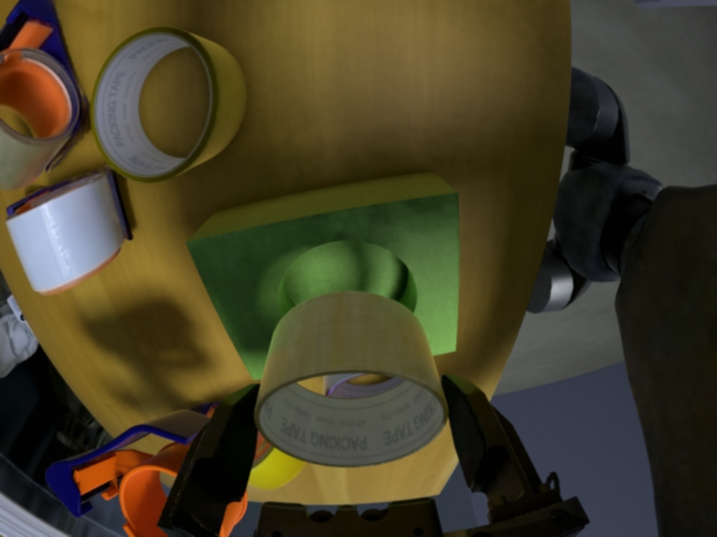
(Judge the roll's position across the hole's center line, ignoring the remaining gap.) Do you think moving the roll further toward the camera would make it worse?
No
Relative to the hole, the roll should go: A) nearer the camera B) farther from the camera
A
